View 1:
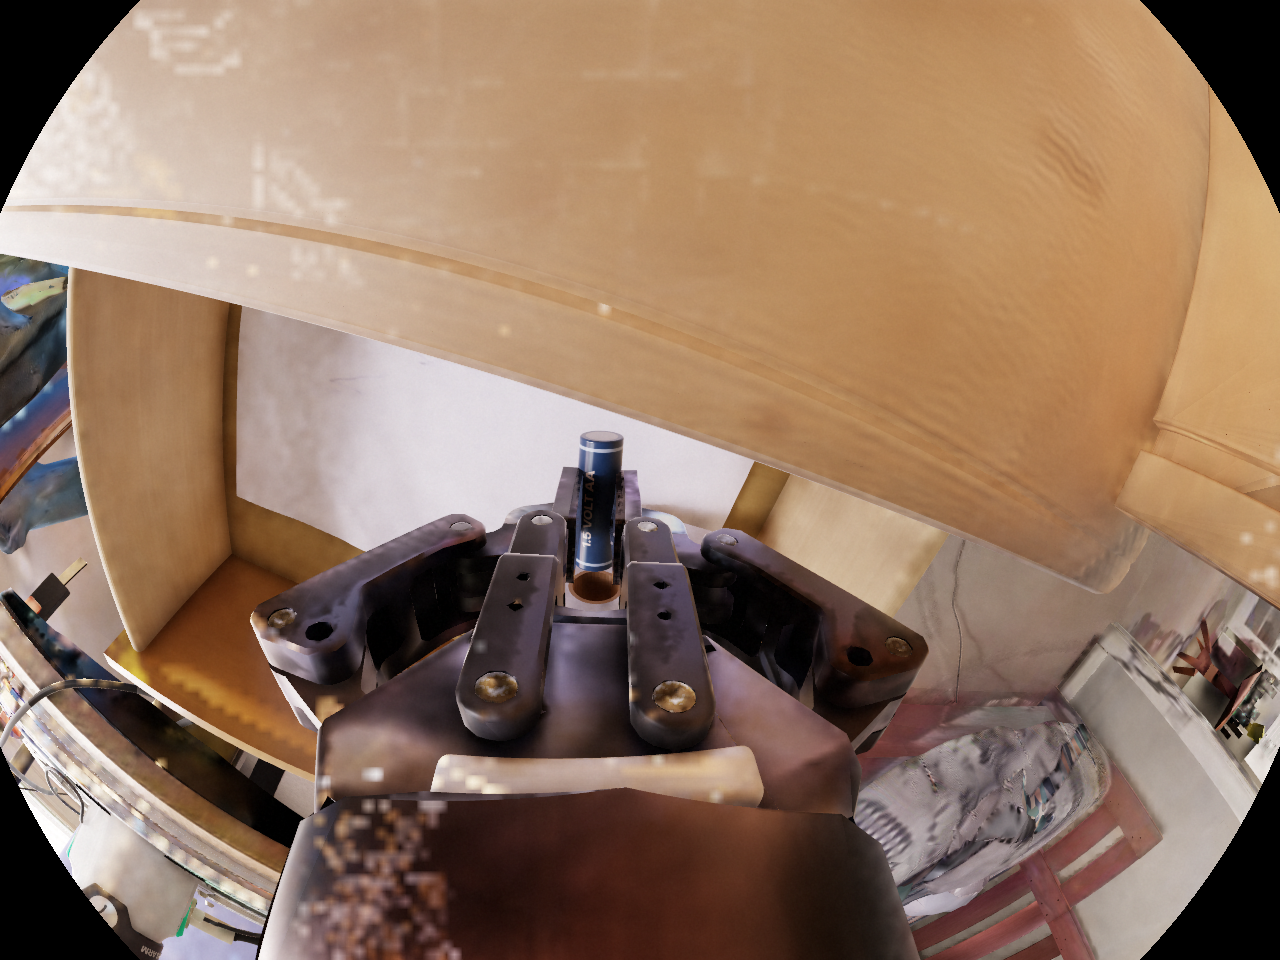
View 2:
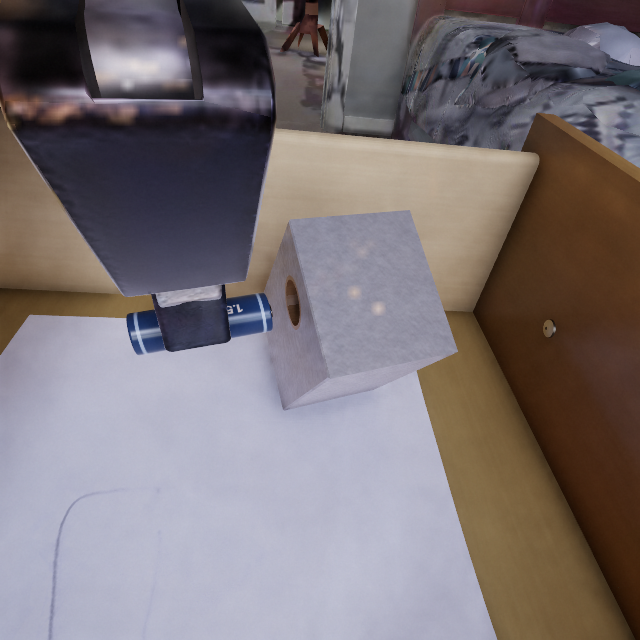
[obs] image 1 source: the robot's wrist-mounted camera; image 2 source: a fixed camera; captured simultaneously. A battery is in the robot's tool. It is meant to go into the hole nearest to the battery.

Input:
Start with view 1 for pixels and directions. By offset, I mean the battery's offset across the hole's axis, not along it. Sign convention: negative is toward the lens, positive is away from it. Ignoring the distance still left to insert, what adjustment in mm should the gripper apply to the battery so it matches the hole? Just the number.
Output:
-1.9
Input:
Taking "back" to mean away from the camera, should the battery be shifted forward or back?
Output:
forward
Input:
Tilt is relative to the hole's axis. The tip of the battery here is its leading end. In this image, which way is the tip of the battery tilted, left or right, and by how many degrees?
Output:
Left, 2 degrees
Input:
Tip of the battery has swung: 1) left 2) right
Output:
1
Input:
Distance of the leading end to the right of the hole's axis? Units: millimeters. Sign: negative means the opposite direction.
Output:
-0.9
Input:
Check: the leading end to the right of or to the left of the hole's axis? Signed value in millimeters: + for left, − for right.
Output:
0.9
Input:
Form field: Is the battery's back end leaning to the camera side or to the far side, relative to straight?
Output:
The back end leans 4° to the far side.
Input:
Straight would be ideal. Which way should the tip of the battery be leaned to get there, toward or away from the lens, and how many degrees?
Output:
Away from the lens, 4°
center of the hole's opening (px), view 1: (595, 585)
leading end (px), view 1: (593, 564)
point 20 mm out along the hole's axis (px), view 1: (596, 539)
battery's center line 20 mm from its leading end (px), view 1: (596, 514)
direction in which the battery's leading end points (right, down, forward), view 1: [-0.08, 0.93, 0.36]
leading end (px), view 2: (271, 311)
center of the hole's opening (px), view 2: (292, 303)
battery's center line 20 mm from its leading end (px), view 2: (216, 321)
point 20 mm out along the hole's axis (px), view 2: (239, 310)
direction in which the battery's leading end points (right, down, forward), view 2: [0.95, -0.18, 0.25]
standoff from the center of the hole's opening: 8.3 mm
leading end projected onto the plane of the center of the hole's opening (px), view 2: (292, 308)
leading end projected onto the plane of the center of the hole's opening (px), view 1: (593, 582)
